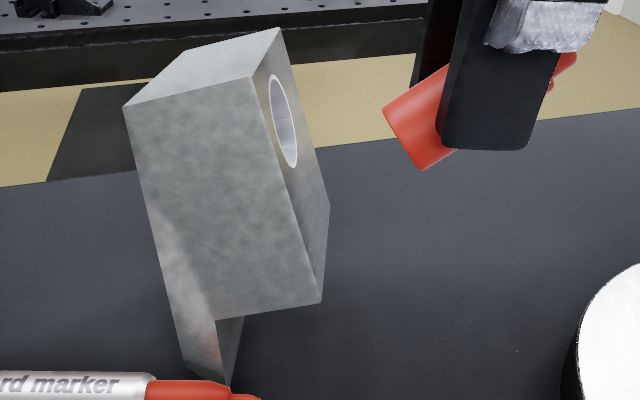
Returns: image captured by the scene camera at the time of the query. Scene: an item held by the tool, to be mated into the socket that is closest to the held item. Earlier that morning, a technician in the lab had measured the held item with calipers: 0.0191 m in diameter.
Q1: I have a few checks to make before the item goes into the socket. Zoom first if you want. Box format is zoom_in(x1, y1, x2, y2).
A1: zoom_in(150, 10, 440, 300)
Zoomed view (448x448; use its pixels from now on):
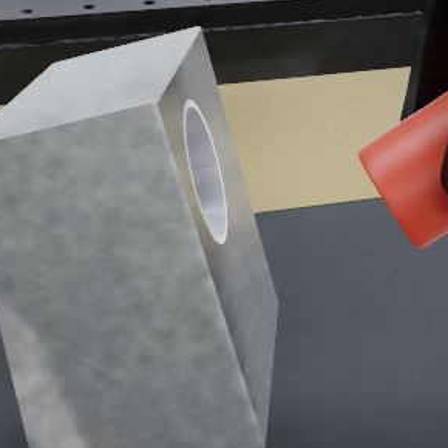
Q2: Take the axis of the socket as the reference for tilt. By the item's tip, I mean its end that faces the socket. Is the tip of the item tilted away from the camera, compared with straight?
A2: Yes
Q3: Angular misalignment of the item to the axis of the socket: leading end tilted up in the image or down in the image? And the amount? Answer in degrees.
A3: 21° down
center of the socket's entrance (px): (206, 172)
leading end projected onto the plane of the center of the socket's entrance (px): (212, 237)
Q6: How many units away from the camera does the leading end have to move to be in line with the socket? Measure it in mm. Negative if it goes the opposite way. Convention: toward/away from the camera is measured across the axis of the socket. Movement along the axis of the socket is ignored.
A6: 7.1
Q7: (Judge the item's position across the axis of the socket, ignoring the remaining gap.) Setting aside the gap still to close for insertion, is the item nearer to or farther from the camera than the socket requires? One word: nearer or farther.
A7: nearer
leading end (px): (387, 200)
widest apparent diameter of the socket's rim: 133 px
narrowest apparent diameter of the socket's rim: 27 px
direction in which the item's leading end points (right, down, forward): [-0.82, 0.52, 0.23]
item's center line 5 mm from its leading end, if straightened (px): (418, 194)
